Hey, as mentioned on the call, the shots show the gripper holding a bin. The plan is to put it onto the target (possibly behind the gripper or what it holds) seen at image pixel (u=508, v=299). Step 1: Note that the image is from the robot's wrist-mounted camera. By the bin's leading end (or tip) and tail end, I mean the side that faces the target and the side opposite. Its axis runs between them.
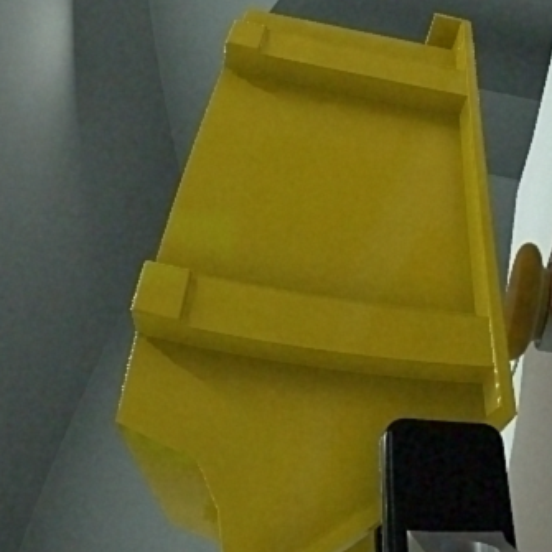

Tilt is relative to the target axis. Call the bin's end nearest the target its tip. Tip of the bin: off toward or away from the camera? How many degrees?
Away, 13°
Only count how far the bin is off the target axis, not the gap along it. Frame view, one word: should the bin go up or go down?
down
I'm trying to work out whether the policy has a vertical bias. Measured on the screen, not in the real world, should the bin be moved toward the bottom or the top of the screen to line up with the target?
Bottom
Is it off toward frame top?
Yes
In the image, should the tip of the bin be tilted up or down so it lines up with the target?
down
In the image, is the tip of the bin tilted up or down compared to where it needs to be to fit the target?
up
